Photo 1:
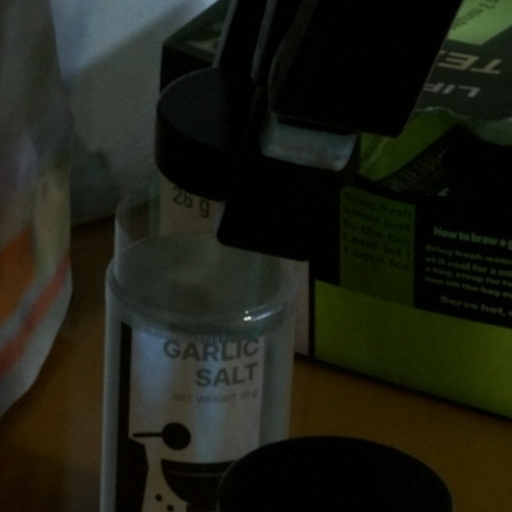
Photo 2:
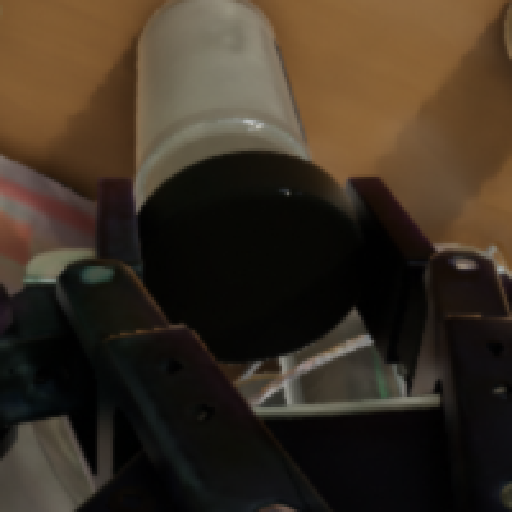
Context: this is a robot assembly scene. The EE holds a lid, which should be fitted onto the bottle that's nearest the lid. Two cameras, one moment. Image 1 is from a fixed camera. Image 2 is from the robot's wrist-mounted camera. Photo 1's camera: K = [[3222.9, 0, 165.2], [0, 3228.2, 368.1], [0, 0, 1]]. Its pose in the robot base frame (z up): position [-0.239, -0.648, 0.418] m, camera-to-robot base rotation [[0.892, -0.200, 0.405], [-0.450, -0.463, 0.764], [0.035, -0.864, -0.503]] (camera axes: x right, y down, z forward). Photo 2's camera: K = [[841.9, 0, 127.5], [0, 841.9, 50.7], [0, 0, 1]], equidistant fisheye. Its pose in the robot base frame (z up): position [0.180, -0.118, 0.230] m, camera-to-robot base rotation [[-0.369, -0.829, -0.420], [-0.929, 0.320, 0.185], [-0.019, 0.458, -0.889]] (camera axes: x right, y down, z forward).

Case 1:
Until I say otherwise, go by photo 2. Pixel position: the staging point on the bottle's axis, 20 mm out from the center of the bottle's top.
(234, 257)
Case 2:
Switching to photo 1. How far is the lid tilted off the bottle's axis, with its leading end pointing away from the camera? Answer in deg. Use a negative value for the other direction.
1.4
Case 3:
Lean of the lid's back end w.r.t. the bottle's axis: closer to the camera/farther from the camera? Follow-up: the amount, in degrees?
Closer, 1.4°
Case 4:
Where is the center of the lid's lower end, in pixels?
(256, 158)
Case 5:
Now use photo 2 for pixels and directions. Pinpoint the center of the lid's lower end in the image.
(243, 244)
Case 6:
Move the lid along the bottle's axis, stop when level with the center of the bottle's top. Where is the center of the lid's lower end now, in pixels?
(231, 162)
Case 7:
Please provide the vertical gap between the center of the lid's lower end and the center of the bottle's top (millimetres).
28.3 mm
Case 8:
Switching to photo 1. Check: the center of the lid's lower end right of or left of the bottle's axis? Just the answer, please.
Right
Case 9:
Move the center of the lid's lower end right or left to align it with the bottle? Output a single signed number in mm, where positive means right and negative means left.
-10.6
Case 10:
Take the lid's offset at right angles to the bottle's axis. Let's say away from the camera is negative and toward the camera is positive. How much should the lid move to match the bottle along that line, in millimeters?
+1.0 mm
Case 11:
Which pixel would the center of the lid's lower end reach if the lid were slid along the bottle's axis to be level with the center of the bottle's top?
(250, 272)
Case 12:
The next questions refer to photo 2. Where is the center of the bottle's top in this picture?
(227, 200)
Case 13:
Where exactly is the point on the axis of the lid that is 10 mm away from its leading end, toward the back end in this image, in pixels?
(249, 278)
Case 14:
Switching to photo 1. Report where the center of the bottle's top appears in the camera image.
(202, 272)
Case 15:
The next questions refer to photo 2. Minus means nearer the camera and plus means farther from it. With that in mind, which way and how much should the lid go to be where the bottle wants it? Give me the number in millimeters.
+10.4 mm
